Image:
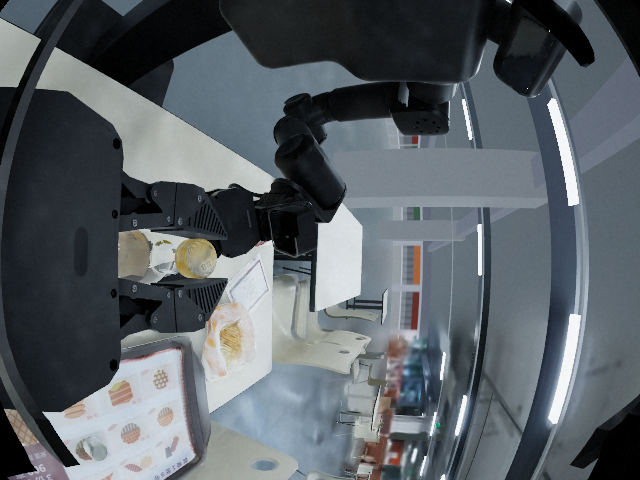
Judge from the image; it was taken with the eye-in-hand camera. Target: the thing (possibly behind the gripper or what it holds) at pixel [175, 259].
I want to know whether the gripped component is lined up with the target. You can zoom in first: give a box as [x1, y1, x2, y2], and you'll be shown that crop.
[140, 200, 240, 300]
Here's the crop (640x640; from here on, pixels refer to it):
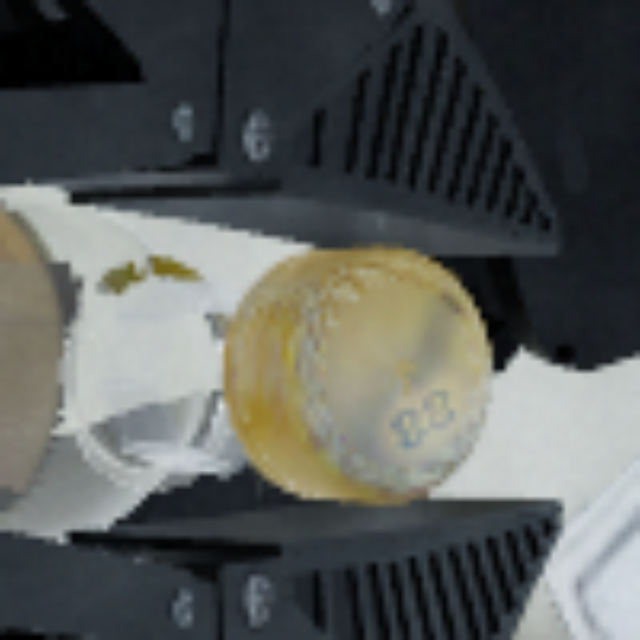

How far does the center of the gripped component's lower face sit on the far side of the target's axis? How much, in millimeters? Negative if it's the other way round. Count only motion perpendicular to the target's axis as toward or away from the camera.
-0.1

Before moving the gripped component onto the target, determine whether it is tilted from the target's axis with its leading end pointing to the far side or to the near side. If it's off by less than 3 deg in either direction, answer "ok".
far side

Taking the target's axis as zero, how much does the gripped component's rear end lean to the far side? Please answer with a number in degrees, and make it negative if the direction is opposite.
-12

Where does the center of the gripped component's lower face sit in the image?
(324, 374)

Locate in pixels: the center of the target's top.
(224, 378)

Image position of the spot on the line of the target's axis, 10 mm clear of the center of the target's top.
(275, 380)

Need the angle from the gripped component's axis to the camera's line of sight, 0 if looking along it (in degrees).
33 deg

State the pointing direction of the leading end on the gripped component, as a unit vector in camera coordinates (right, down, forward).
[-0.87, 0.04, 0.49]

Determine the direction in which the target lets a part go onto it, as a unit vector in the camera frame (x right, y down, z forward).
[-0.95, 0.02, 0.30]

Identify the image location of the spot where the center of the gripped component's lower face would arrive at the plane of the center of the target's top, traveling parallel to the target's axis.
(224, 371)

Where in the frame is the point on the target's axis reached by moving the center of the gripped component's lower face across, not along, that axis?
(324, 382)

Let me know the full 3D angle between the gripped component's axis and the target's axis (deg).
12 deg
